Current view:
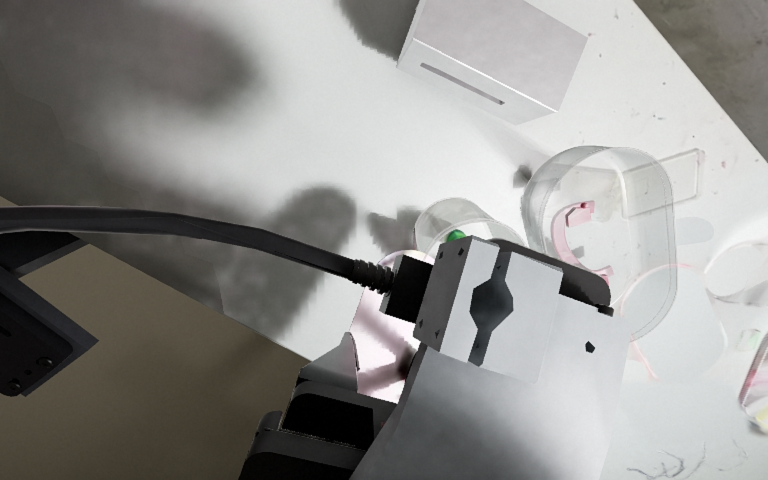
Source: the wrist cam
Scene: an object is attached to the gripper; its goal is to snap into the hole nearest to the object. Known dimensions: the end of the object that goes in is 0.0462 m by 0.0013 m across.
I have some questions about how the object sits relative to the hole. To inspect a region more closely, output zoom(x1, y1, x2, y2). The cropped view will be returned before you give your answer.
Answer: zoom(220, 0, 680, 460)
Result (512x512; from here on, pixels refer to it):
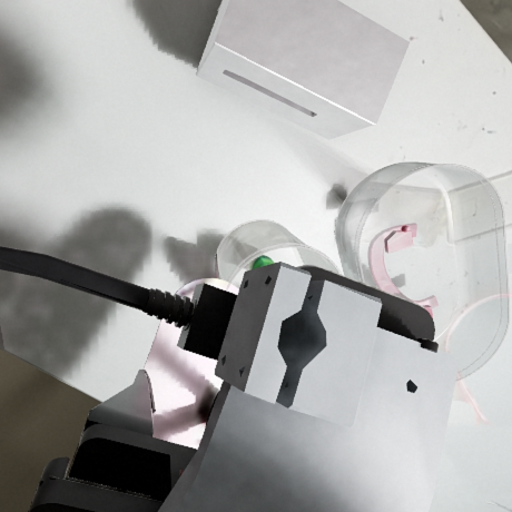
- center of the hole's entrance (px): [271, 93]
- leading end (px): [224, 280]
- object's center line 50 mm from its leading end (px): [191, 369]
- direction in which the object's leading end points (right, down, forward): [0.34, -0.94, -0.07]
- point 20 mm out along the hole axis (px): [256, 133]
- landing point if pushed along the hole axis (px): [292, 105]
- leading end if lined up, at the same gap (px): [202, 272]

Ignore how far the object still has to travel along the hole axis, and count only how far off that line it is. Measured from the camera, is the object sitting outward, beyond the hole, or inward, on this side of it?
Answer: Outward

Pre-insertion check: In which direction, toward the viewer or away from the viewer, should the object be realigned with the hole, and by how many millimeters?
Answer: Toward the viewer, 5 mm

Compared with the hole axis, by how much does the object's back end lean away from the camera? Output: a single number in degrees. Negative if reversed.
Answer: -1

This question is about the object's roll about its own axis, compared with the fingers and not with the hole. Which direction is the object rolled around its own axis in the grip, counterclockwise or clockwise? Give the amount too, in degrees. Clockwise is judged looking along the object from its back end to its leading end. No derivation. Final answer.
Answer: clockwise, 2°
